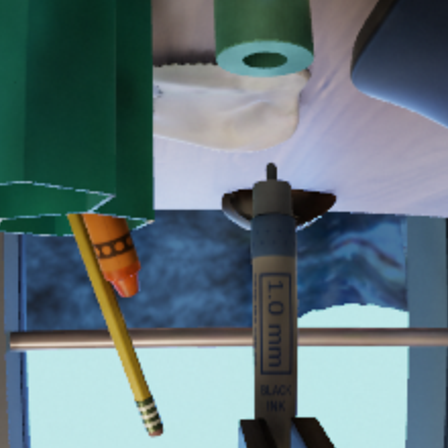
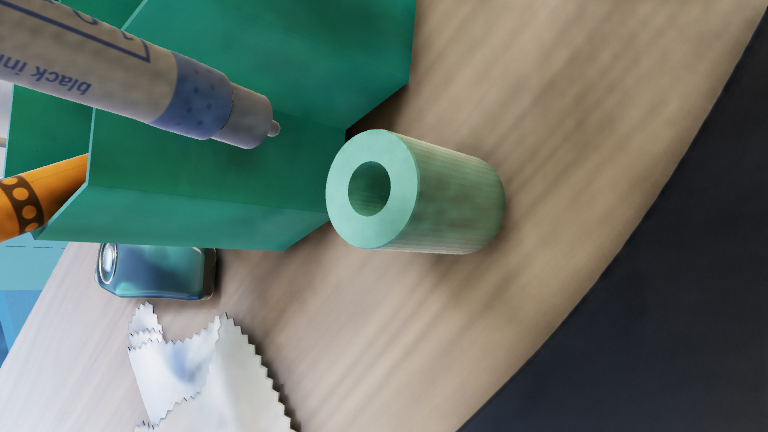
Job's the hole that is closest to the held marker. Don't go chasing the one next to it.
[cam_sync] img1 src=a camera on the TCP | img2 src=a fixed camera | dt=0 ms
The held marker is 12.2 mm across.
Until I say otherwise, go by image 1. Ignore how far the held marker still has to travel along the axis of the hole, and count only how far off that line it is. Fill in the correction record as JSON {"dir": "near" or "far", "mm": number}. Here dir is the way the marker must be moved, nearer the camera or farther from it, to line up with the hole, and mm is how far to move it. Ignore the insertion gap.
{"dir": "far", "mm": 9}
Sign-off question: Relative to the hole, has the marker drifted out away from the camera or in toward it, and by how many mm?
In toward the camera, 9 mm
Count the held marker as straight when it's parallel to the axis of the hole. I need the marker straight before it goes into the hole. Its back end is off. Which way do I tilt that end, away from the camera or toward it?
Away from the camera.
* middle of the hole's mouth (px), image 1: (265, 60)
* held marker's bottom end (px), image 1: (270, 162)
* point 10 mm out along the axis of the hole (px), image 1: (266, 91)
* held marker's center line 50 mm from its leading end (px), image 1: (275, 345)
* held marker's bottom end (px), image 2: (277, 130)
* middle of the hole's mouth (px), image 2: (368, 188)
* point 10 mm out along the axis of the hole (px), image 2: (340, 183)
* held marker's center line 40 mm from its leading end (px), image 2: (70, 55)
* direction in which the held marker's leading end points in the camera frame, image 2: [0.57, 0.15, 0.81]
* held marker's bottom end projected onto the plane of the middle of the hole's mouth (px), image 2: (387, 157)
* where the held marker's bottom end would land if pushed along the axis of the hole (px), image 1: (265, 48)
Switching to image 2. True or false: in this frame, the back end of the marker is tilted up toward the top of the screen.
True
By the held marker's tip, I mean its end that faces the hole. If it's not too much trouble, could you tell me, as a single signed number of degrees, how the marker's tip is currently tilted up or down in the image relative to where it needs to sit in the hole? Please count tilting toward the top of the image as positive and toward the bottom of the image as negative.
-4°
